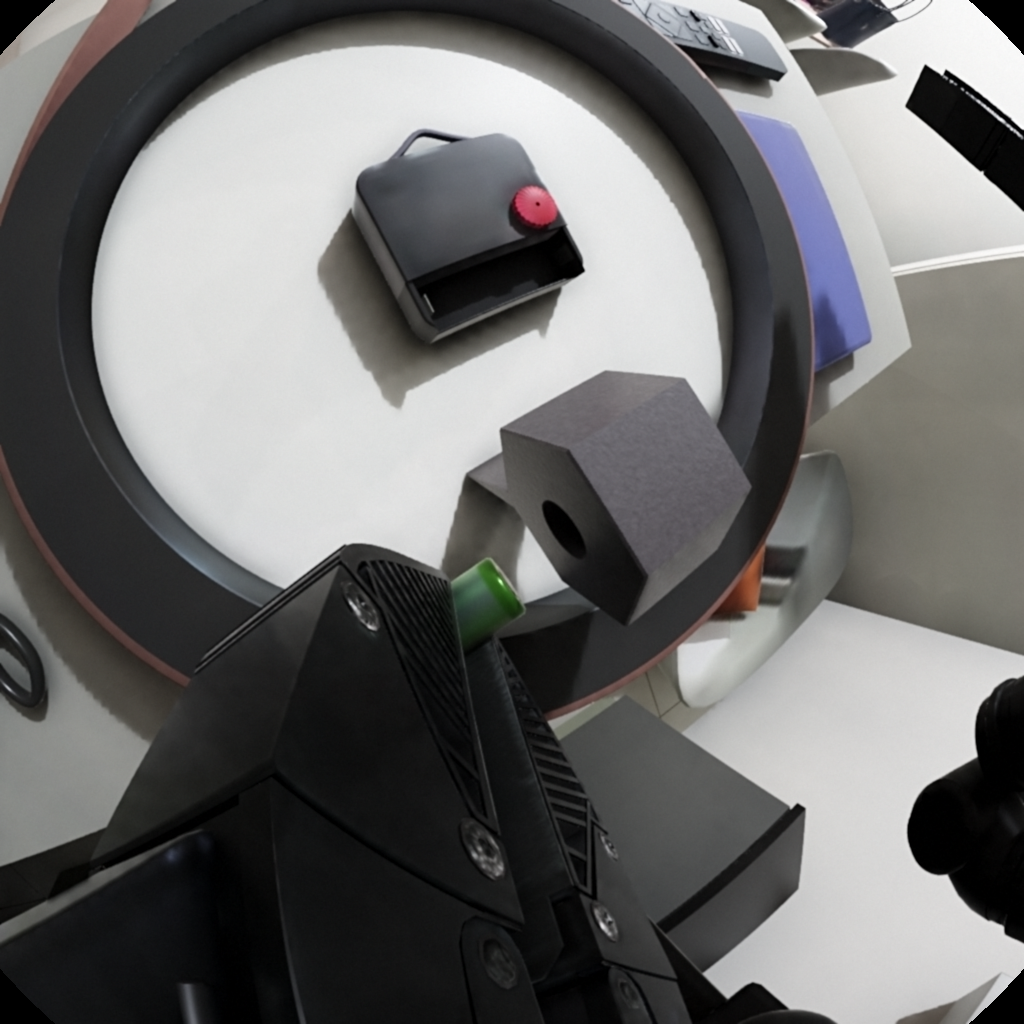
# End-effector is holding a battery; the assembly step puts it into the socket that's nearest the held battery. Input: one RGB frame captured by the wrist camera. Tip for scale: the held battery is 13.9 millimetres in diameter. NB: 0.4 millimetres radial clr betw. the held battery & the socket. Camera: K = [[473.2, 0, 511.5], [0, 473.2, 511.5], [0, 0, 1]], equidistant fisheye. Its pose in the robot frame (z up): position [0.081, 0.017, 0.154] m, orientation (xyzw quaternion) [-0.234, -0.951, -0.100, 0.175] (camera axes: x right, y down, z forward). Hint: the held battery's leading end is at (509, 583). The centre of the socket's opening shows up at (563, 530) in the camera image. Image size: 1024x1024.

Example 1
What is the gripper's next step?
Tilt the battery's back end 14 deg toward the viewer, pivoting on its leading end. Move the battery 2.6 mm toward the top of the picture and 3.0 mm toward the viewer. Then push it straight in.

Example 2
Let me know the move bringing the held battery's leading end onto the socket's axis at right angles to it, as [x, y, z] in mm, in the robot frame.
[0.2, -3.6, 1.7]

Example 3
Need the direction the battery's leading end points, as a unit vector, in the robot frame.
[-0.96, -0.15, 0.23]

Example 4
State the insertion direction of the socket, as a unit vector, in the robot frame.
[-1.00, -0.05, 0.00]

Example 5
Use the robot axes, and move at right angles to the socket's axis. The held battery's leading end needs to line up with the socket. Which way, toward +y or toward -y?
-y

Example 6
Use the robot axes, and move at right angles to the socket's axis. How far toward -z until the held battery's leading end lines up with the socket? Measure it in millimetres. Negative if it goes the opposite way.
-1.7
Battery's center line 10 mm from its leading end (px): (469, 609)
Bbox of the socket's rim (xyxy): [542, 500, 586, 559]
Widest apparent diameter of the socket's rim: 70 px
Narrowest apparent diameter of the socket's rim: 24 px
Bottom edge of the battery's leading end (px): (528, 610)
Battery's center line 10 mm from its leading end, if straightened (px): (469, 610)
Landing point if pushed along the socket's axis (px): (566, 543)
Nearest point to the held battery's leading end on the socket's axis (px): (504, 570)
